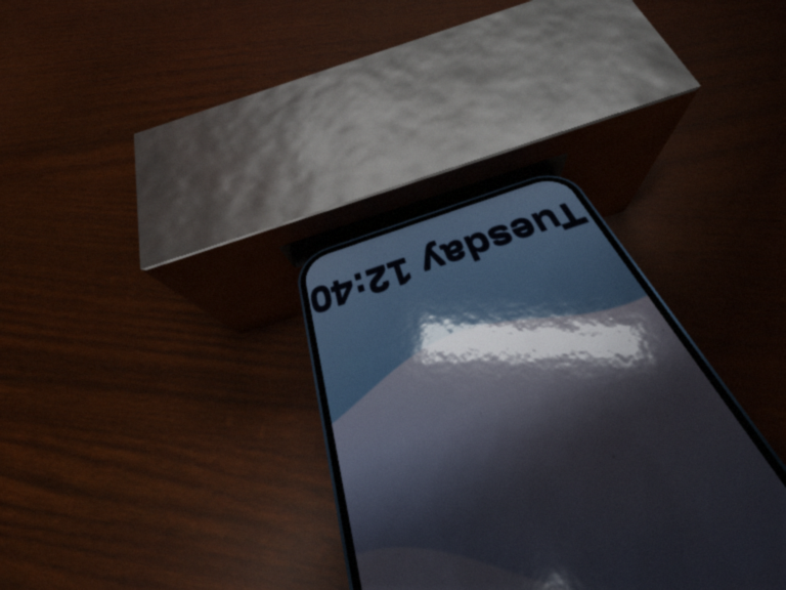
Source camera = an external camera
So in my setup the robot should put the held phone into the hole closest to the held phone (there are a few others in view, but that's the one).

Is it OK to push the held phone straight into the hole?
No. Tilt the held phone's tail end 10 degrees away from the viewer, pivoting on its leading end. Shift the held phone 2 mm away from the viewer. Then guide it straight in.
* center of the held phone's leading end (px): (429,222)
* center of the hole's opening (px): (424,213)
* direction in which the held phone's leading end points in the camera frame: [-0.25, -0.79, 0.56]
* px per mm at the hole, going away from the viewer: 1.9
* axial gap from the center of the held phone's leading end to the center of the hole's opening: 5 mm
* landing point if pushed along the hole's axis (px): (424,208)
